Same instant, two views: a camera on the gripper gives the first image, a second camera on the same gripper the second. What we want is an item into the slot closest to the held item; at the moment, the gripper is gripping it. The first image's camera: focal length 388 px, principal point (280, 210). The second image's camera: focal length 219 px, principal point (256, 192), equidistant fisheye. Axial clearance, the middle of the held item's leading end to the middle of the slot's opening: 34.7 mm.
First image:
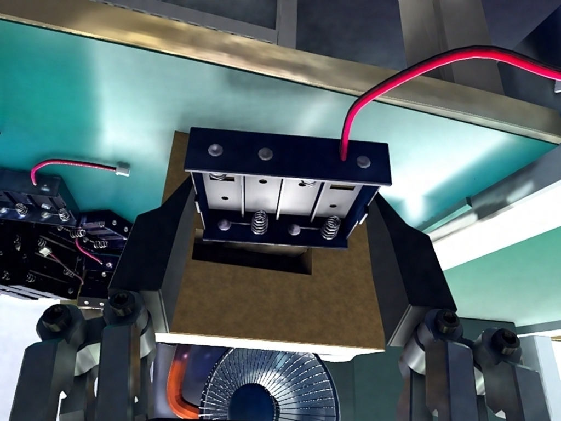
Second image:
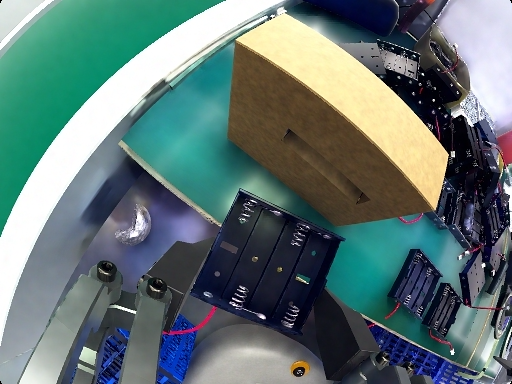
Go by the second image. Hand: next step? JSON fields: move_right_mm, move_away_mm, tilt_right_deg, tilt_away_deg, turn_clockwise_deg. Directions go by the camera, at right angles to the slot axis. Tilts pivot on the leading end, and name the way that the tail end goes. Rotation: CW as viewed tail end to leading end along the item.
{"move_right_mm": 0.4, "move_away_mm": -0.4, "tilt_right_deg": -13, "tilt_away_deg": -4, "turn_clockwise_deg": 0}
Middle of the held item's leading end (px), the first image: (276, 229)
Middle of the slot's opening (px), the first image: (255, 252)
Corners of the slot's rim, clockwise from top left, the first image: (195, 228), (312, 246), (311, 275), (191, 259)
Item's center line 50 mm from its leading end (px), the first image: (287, 169)
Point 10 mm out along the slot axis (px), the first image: (260, 246)
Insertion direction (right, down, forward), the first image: [-0.32, 0.38, 0.87]
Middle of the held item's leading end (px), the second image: (292, 215)
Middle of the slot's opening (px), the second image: (326, 169)
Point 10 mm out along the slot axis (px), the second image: (317, 181)
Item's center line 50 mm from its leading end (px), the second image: (253, 300)
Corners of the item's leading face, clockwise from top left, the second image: (240, 186), (346, 237), (333, 237), (238, 192)
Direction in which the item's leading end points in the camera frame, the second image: [0.42, -0.88, 0.22]
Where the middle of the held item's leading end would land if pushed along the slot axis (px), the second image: (325, 168)
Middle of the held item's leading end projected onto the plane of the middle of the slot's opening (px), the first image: (255, 251)
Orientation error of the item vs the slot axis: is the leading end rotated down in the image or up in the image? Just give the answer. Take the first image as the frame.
Down
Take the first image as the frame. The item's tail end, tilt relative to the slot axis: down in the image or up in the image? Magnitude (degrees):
Up, 2°
